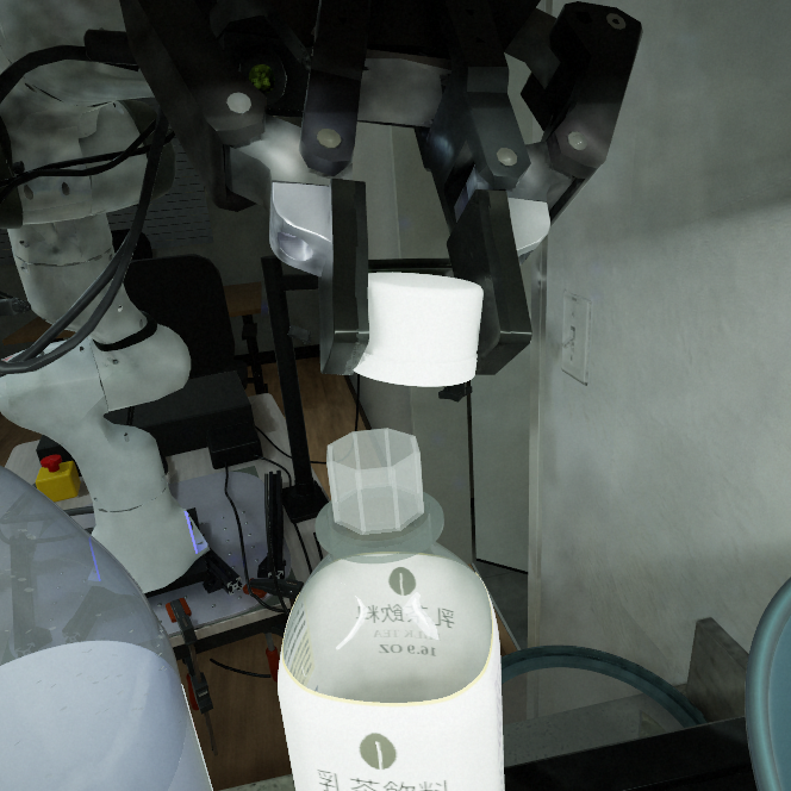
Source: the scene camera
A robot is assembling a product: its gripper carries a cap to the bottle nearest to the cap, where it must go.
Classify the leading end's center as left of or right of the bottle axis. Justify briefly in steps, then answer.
Leading end at [410, 367], bottle at [372, 448]
Gap along the axis ≈ 20.2 mm
Pushed straight on, it lands at [415, 445]
Its miss has a component of 44.0 px right
Scale that way ≈ 4.11 px/mm
Offset = 44.0 / 4.11 = 10.7 mm
So: right

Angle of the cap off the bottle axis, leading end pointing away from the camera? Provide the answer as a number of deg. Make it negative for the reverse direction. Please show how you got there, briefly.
Leading end at [410, 367]
10 mm back along its center line: [415, 324]
If it were straight, that would be at [408, 325]
The difference has a component of 0.8 px farther from the camera
At about 1.23 px/mm, that's 0.8 / 1.23 = 0.7 mm
Its tail end leans asin(0.7 / 10) = 4° that way, so its leading end points closer to the camera
So: -4

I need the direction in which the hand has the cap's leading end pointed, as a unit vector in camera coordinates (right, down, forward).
[-0.07, 0.95, 0.31]
